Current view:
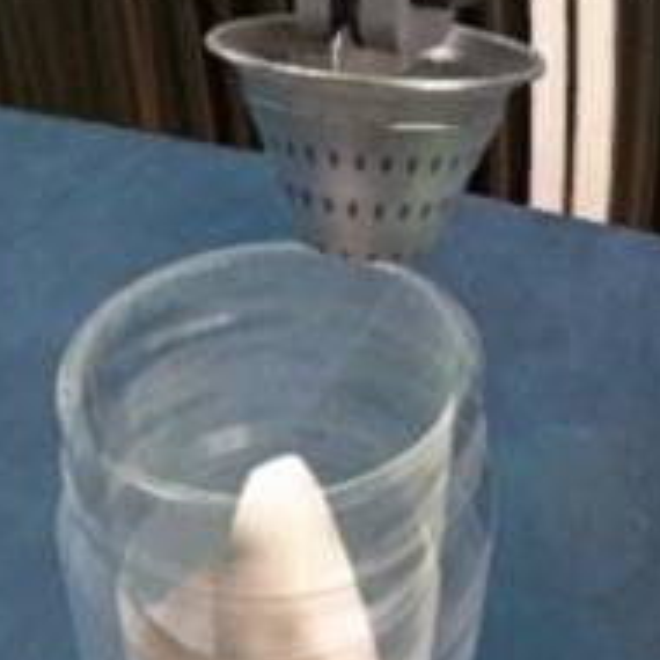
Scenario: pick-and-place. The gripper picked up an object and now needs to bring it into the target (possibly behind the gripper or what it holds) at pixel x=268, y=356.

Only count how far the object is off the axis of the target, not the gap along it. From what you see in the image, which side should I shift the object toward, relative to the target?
The left

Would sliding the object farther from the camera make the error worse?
Yes

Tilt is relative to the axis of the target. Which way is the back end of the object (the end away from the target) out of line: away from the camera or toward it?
Away from the camera

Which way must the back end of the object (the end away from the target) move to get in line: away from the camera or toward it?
Toward it

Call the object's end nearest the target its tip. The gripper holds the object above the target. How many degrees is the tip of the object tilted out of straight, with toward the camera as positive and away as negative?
+12°

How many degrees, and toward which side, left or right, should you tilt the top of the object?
8 degrees, left

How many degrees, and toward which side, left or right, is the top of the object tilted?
8 degrees, right
